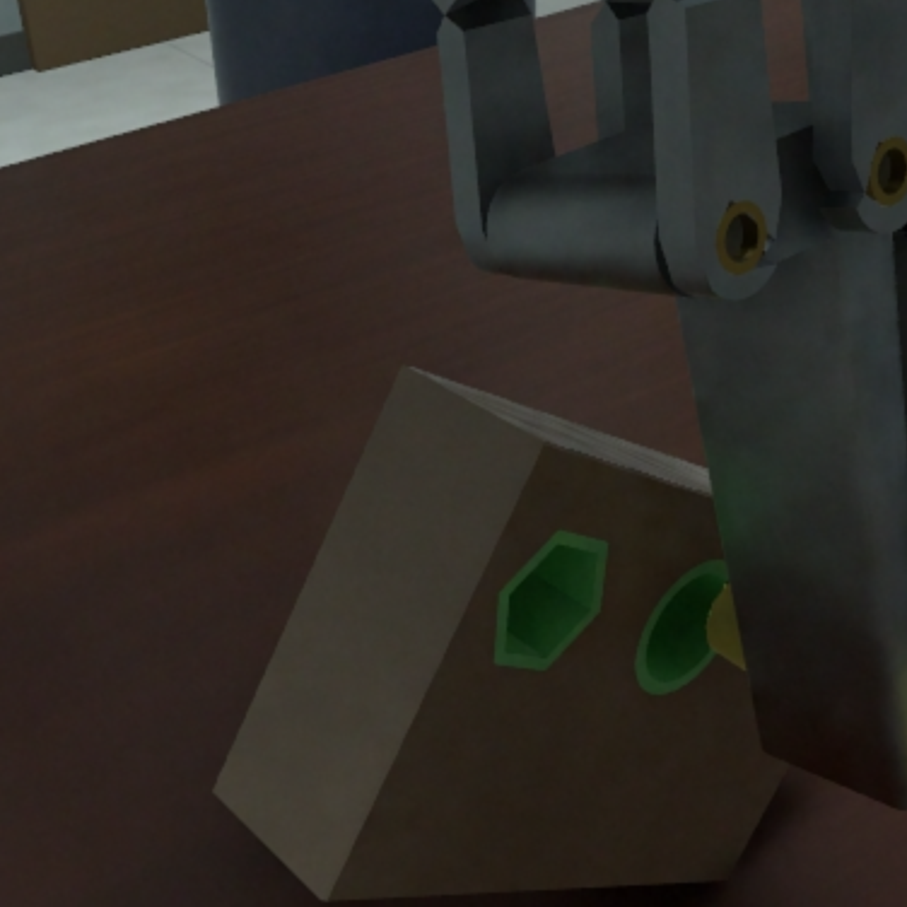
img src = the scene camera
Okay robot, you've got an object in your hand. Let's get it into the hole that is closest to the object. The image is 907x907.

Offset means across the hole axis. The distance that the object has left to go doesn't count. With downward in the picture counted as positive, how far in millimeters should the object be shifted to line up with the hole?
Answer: +6.4 mm

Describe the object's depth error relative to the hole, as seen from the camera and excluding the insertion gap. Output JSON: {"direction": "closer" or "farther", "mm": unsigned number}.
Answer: {"direction": "closer", "mm": 6.8}

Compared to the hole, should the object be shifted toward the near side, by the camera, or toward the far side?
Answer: Toward the far side, 6.8 mm.
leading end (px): x=731, y=599
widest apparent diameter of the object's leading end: 98 px
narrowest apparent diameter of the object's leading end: 48 px
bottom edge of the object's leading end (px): x=705, y=640
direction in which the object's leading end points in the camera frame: [-0.58, -0.45, 0.68]
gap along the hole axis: 6.9 mm
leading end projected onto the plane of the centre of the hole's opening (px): x=692, y=576
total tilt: 1°
